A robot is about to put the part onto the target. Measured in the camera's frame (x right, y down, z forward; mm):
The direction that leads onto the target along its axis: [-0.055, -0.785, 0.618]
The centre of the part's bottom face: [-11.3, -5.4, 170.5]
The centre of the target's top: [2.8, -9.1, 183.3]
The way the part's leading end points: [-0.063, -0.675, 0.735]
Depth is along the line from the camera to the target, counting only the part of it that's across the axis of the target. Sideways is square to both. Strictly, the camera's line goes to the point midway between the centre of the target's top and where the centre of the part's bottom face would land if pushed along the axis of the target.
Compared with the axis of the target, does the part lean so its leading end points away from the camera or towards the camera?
Away

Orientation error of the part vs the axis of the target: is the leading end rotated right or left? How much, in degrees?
Left, 1°

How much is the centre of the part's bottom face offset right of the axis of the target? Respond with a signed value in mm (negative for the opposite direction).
-14.5

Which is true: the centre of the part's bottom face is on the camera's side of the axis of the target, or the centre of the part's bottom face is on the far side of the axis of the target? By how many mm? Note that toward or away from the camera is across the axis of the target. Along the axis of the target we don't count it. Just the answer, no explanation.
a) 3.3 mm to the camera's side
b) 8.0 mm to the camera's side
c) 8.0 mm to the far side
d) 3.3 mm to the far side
b
